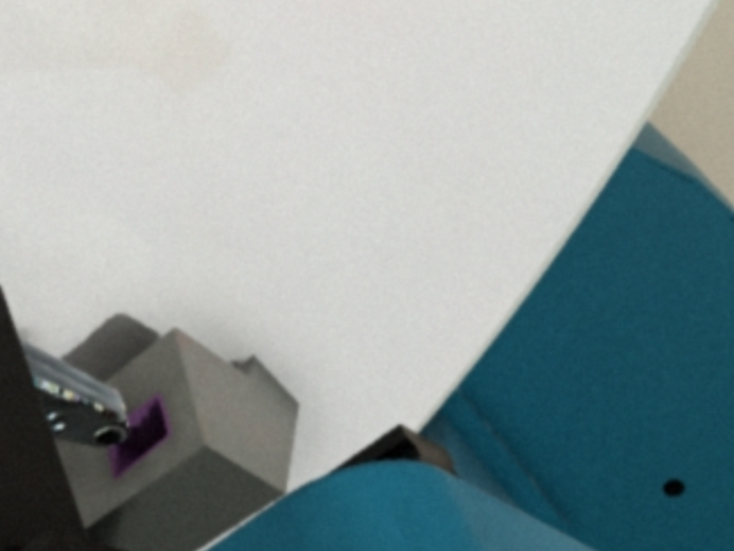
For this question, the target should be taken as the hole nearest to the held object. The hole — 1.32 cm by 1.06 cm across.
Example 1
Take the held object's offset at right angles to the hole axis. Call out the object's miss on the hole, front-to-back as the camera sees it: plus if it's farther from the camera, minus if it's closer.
-4.4 mm

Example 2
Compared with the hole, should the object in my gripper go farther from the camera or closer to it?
It should go farther from the camera.

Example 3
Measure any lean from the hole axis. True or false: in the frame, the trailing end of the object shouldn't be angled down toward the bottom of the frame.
True

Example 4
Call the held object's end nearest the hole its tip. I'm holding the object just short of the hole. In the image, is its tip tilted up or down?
Up
